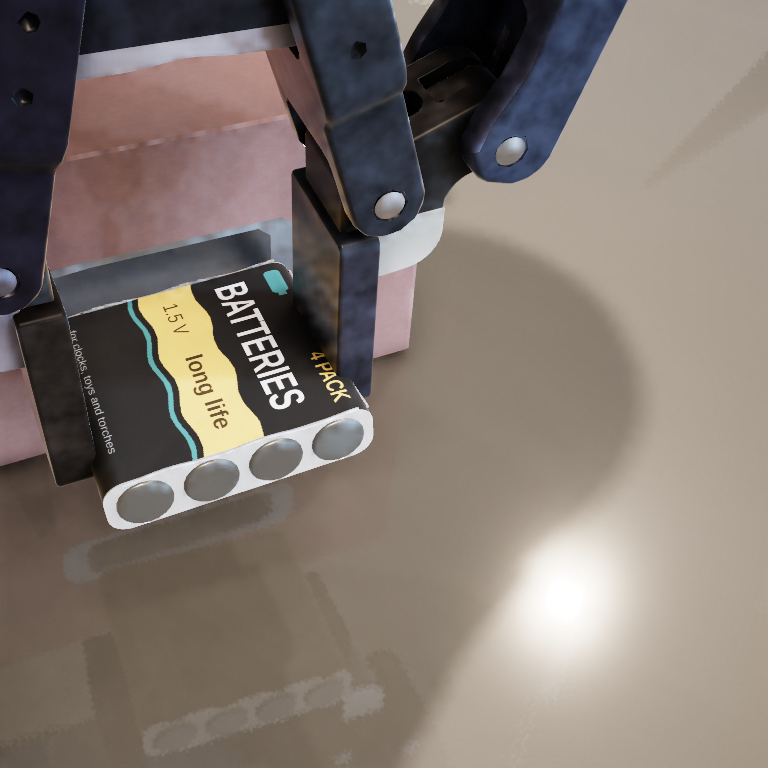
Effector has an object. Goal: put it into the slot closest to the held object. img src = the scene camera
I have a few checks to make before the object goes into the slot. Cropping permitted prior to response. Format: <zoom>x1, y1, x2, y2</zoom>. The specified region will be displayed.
<zoom>0, 140, 390, 530</zoom>
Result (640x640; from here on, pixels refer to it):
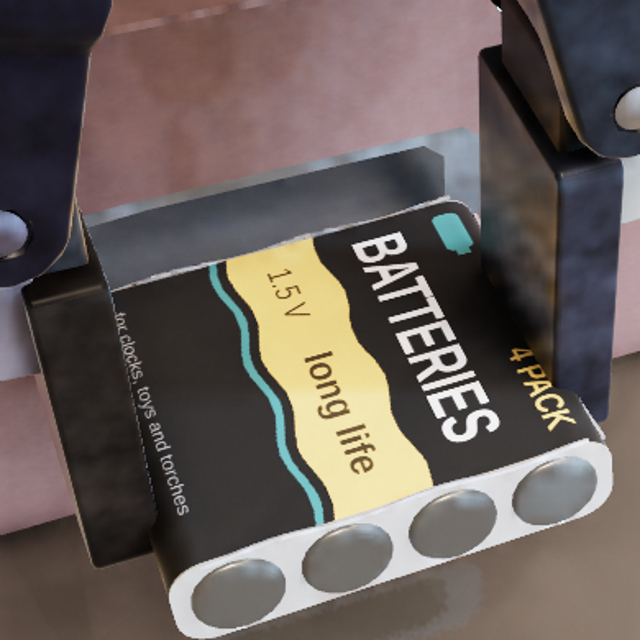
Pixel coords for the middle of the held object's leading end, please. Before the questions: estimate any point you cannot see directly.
[283, 275]
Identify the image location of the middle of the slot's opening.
[261, 226]
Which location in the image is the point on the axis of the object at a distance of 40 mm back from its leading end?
[393, 522]
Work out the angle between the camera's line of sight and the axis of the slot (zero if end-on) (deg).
40°
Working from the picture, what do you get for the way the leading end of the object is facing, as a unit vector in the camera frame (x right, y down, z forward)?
[-0.40, -0.65, 0.65]
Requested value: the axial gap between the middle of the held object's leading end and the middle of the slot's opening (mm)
9 mm
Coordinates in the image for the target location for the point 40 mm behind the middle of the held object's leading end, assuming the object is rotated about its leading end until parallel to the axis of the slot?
[412, 515]
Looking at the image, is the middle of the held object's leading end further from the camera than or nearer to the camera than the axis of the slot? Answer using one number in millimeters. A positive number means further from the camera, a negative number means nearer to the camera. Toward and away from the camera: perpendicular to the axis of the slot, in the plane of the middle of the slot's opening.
0
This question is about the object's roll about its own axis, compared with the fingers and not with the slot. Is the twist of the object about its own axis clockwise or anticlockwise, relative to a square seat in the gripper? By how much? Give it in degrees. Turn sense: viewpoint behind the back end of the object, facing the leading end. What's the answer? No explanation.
anticlockwise, 2°
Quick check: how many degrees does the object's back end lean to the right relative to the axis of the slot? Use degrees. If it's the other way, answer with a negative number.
-3
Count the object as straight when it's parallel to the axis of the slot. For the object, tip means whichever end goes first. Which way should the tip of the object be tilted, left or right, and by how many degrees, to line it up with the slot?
Left, 3 degrees
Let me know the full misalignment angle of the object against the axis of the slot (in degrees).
3°
